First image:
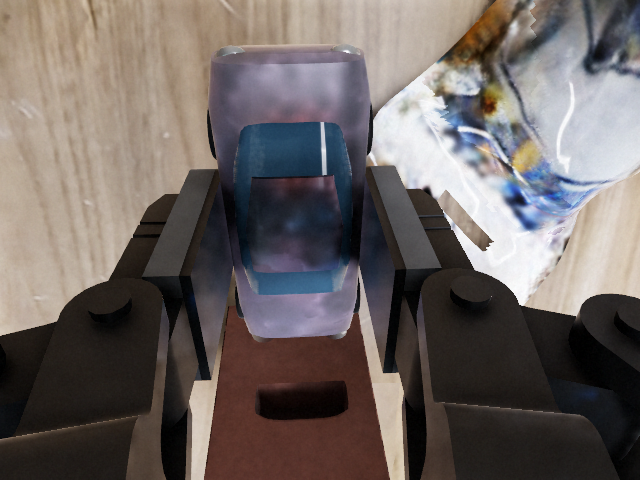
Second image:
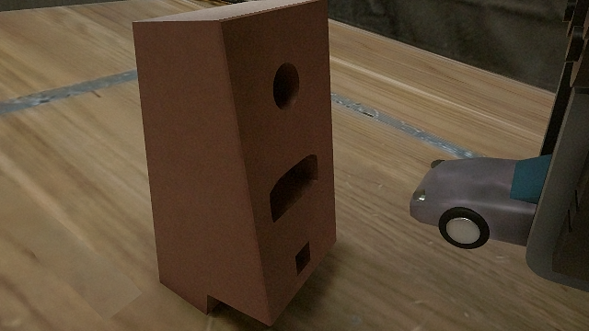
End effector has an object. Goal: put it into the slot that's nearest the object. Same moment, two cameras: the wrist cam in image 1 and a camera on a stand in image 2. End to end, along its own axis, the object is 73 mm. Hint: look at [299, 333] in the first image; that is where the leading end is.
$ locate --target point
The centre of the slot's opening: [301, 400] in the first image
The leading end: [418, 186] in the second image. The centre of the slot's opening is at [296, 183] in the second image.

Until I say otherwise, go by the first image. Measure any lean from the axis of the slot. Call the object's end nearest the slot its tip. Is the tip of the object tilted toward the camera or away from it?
away
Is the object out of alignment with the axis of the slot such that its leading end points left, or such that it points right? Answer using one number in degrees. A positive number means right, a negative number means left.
0
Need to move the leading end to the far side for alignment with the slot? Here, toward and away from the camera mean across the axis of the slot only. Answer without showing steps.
Yes
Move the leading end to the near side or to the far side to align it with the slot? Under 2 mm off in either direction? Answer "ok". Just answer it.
Far side
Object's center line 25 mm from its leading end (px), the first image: [296, 262]
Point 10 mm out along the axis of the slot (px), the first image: [301, 380]
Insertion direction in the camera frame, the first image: [0.00, 0.82, 0.58]
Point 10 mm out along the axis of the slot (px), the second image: [321, 190]
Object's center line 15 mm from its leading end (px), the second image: [477, 196]
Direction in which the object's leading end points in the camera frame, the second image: [-0.84, -0.13, 0.53]
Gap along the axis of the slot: 41.1 mm
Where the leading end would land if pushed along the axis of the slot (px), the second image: [293, 159]
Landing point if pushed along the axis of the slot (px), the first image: [302, 425]
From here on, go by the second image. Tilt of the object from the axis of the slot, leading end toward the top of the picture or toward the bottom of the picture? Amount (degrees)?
3° down
